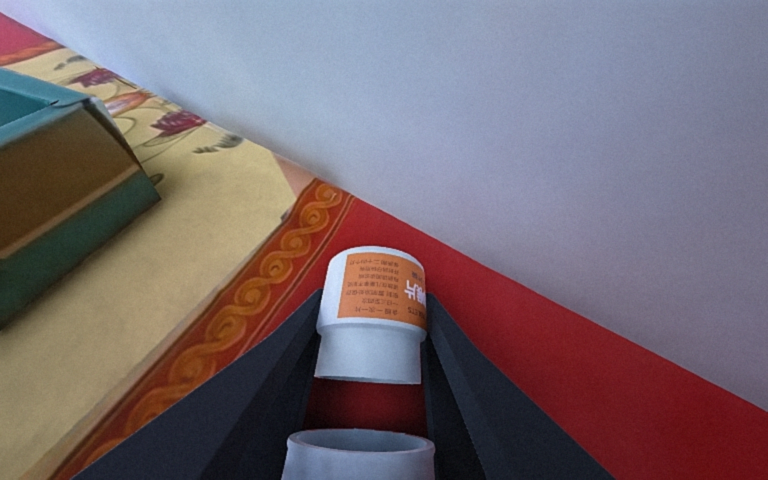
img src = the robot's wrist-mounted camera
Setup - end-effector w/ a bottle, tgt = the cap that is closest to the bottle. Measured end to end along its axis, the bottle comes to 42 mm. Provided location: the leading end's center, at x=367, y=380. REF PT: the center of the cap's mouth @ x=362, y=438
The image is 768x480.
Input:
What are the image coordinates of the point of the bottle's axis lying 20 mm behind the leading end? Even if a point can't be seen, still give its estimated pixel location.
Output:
x=372, y=320

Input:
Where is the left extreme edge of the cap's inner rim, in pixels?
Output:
x=298, y=434

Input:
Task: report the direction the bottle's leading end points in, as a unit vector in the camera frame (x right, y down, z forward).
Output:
[-0.05, 0.84, -0.55]

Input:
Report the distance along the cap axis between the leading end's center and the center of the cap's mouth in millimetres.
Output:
14.9 mm

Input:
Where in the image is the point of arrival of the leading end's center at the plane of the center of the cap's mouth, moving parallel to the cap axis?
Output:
x=363, y=436

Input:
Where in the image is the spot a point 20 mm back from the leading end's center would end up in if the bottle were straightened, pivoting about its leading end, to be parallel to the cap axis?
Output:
x=372, y=320
